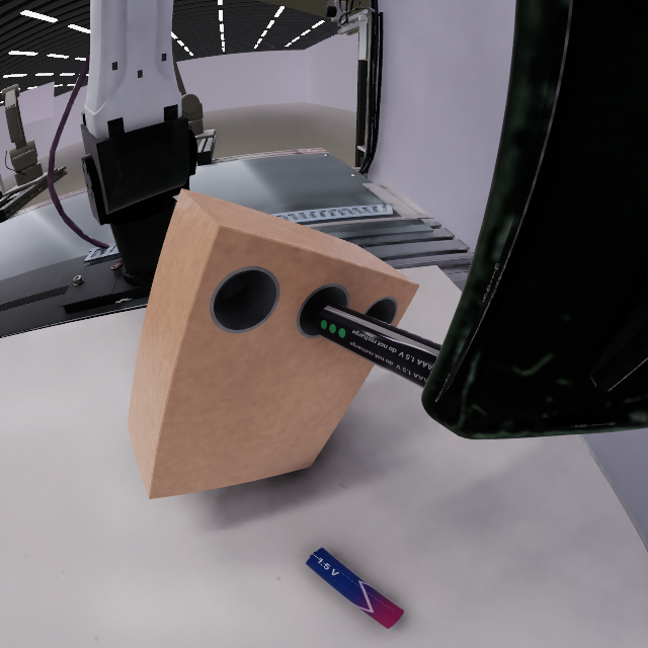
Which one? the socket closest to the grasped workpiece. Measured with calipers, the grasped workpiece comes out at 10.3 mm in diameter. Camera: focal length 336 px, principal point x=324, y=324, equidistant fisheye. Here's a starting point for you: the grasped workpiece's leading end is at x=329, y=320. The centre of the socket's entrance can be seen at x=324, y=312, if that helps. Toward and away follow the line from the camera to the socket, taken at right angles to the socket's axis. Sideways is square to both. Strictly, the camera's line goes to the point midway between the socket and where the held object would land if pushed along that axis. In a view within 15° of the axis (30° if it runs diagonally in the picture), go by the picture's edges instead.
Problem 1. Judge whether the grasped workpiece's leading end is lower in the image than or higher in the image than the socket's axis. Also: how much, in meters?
Lower, 0.0007 m

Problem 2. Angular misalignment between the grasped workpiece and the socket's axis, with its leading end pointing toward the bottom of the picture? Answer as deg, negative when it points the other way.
13

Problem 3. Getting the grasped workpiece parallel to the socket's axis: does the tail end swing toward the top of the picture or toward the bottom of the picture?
Down
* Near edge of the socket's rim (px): x=309, y=298
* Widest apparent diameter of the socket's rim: 57 px
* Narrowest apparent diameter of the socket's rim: 37 px
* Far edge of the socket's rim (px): x=336, y=324
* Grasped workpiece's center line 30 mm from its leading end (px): x=418, y=360
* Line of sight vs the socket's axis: 49 deg
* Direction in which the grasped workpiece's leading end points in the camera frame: [-0.64, -0.30, 0.71]
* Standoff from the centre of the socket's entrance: 0.0035 m
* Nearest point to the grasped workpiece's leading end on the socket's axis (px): x=331, y=318
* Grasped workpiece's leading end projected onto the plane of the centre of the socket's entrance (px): x=322, y=314
